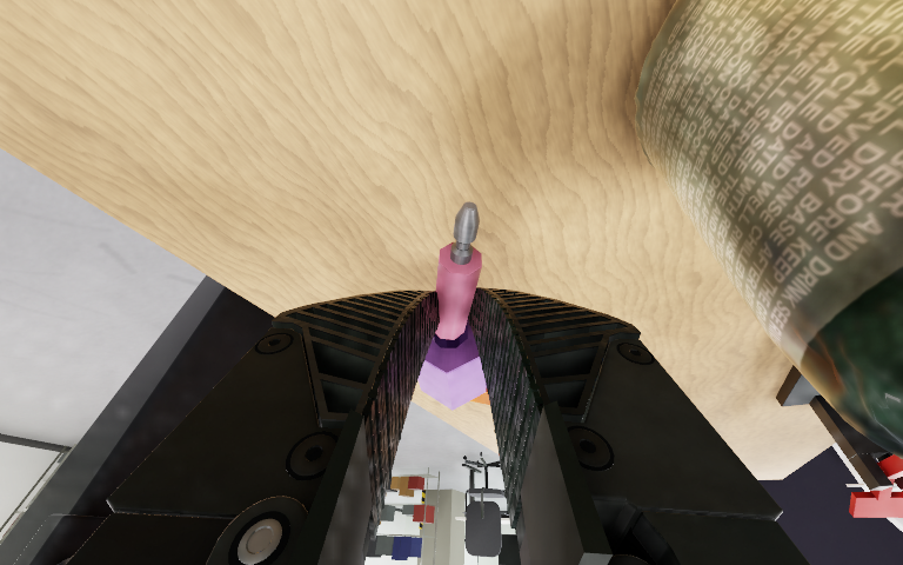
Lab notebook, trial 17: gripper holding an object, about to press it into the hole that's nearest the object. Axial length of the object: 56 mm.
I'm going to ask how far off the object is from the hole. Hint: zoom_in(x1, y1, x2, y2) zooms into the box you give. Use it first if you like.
zoom_in(370, 210, 510, 350)
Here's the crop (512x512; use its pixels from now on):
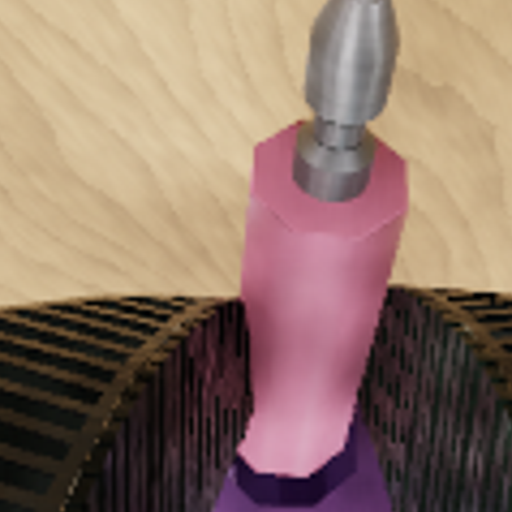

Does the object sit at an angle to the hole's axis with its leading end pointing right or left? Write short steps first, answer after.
Leading end at (285, 422)
50 mm back along its center line: (352, 55)
If it were straight, that would be at (240, 24)
The difference has a component of 106.3 px right
At about 14.68 px/mm, that's 106.3 / 14.68 = 7.2 mm
Its rear end leans asin(7.2 / 50) = 8° that way, so its leading end points left
Answer: left

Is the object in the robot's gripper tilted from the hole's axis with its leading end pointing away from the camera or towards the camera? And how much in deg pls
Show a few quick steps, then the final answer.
Leading end at (285, 422)
50 mm back along its center line: (352, 55)
If it were straight, that would be at (240, 24)
The difference has a component of 34.8 px towards the camera
At about 9.17 px/mm, that's 34.8 / 9.17 = 3.8 mm
Its rear end leans asin(3.8 / 50) = 4° that way, so its leading end points away from the camera
Answer: 4° away

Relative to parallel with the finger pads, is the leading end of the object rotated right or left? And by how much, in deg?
3° left

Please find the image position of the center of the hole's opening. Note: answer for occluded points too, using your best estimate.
(289, 446)

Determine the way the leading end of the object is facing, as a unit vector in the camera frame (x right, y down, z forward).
[-0.10, 0.60, 0.79]

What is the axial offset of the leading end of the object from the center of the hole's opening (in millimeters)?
4.0

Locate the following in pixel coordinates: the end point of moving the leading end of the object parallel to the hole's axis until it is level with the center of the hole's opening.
(287, 443)
